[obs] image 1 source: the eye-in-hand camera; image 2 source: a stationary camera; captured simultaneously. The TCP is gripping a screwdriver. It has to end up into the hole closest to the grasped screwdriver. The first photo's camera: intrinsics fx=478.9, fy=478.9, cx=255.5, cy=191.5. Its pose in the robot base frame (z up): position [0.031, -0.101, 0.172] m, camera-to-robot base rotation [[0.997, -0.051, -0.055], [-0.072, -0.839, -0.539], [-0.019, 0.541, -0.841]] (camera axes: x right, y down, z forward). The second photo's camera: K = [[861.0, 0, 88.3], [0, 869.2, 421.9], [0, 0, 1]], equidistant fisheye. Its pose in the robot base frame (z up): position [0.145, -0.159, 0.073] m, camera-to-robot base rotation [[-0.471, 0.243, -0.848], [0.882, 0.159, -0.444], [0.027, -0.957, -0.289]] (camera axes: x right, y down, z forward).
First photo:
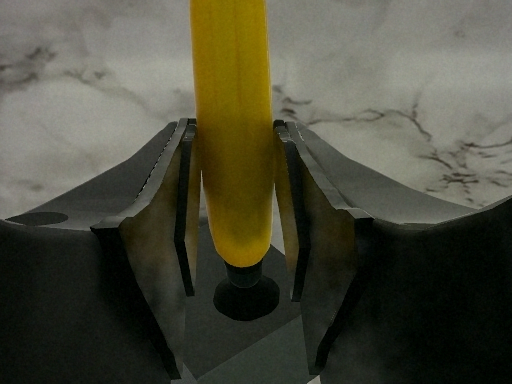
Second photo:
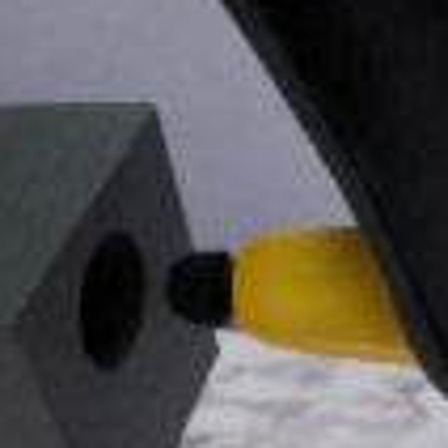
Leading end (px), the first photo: (244, 278)
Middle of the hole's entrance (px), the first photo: (246, 295)
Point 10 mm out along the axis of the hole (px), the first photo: (245, 273)
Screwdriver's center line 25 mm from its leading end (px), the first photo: (241, 222)
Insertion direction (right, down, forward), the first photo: [0.04, 0.84, 0.54]
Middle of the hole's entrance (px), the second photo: (114, 301)
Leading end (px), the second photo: (173, 288)
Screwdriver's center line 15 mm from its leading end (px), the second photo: (261, 290)
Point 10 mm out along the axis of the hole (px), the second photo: (169, 307)
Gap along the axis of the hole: 10.6 mm
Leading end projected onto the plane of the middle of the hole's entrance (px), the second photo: (115, 282)
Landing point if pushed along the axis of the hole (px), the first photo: (246, 301)
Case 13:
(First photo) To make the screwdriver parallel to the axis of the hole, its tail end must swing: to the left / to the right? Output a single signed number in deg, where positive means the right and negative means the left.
-0.6
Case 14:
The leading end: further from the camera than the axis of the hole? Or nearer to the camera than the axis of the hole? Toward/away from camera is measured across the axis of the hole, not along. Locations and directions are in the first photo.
Nearer
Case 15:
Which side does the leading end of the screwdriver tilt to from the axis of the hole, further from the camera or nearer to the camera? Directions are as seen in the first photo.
Further
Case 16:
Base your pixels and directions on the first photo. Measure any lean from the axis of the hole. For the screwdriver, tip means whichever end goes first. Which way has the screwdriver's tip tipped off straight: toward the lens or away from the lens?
Away from the lens, by 5.2°.
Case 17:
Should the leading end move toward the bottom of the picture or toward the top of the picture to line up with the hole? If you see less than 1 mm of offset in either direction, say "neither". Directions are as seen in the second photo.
Down
